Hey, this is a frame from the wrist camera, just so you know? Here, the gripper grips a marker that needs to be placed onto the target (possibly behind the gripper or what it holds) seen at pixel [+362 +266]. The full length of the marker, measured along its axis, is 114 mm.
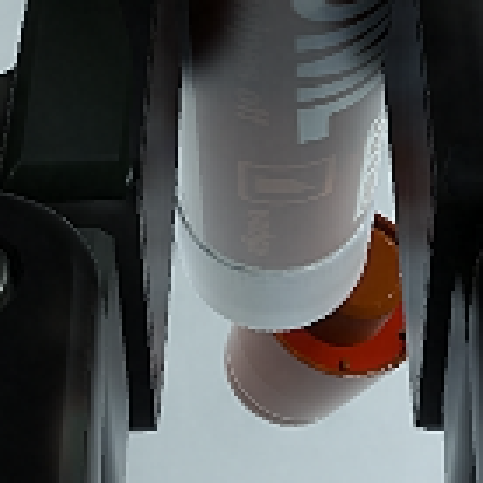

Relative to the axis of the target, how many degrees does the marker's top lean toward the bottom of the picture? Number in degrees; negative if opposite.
5
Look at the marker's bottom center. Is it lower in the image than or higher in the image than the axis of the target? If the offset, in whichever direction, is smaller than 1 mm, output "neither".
neither
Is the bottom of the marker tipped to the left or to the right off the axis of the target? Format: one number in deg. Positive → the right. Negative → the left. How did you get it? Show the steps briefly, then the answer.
Bottom at (274, 241)
30 mm back along its center line: (278, 116)
If it were straight, that would be at (367, 95)
The difference has a component of 85.8 px to the left
At about 11.96 px/mm, that's 85.8 / 11.96 = 7.2 mm
Its top leans asin(7.2 / 30) = 14° that way, so its bottom points to the right
Final answer: 14
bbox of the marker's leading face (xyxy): [179, 154, 367, 332]
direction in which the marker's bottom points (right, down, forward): [-0.07, 0.45, 0.89]
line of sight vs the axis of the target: 29 degrees
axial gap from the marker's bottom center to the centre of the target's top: 2.7 mm
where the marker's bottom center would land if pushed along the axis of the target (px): (266, 252)
